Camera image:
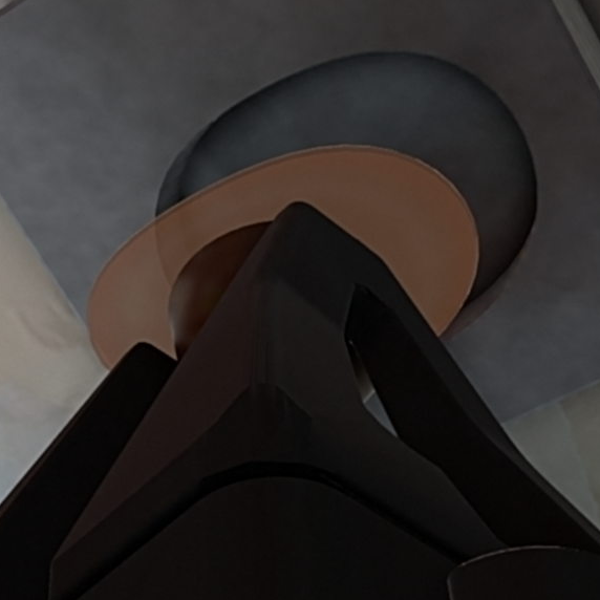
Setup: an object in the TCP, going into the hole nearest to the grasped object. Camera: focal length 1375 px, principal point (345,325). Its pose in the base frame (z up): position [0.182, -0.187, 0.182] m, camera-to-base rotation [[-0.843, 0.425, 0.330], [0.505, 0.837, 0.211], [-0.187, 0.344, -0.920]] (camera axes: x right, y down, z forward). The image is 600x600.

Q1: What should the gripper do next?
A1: Tilt the object's back end 17° left and 22° up in the image, pivoting on its leading end. Move the object 5.4 mm right and 6.6 mm up in the image. Then guide it straight in.
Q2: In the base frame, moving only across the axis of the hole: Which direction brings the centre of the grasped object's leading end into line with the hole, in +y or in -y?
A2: -y
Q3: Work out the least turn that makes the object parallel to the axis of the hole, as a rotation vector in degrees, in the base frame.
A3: [28, 4, 0]
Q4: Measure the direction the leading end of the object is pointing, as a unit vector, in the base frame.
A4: [0.06, -0.47, -0.88]
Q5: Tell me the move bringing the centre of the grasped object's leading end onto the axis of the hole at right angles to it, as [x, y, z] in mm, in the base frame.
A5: [-8.0, -2.9, 0.0]
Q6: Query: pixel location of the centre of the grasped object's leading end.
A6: (282,288)
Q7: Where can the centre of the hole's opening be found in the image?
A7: (340,217)
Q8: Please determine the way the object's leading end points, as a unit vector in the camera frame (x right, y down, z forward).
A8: [-0.12, -0.67, 0.73]
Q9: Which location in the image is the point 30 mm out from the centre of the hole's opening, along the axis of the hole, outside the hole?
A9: (287,293)
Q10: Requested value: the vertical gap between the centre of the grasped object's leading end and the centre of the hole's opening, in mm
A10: 9.8 mm
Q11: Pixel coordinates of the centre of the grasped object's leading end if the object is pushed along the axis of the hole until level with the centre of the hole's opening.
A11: (299,264)
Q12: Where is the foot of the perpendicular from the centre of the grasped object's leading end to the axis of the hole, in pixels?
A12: (324,239)
